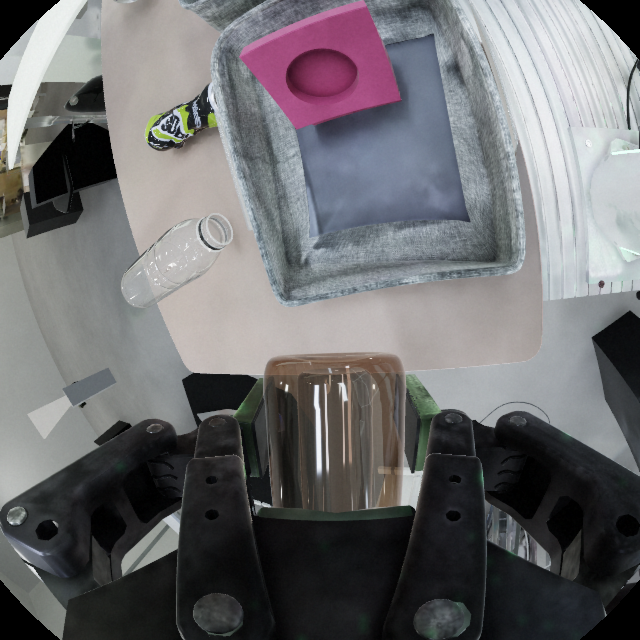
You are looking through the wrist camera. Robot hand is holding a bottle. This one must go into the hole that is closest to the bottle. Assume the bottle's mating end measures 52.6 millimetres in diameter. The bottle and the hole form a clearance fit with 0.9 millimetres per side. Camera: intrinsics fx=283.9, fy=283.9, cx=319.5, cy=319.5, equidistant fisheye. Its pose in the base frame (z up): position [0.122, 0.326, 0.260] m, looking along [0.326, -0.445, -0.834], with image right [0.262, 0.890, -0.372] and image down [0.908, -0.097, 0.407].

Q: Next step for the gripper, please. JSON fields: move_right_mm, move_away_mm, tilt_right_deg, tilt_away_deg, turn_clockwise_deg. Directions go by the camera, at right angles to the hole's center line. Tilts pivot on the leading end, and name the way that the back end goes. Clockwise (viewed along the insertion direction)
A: {"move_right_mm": -3.2, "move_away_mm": 10.8, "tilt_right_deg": -1, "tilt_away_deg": -7, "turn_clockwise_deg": 0}
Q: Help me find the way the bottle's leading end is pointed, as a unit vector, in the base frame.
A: [-0.88, 0.03, -0.47]
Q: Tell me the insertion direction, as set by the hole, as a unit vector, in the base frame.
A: [-0.82, 0.00, -0.57]
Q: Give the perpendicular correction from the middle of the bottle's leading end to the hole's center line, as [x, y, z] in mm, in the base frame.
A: [4.8, -7.5, -6.9]
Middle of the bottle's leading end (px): (333, 353)
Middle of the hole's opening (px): (322, 78)
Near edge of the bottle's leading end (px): (335, 355)
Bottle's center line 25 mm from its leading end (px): (335, 419)
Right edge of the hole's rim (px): (358, 78)
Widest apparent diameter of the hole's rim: 73 px
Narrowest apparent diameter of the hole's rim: 56 px
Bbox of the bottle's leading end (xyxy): [269, 351, 398, 356]
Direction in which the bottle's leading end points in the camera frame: [-0.03, -0.99, 0.10]
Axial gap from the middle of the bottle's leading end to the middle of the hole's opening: 197.7 mm
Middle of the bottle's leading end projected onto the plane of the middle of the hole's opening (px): (326, 66)
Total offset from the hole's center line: 11.3 mm
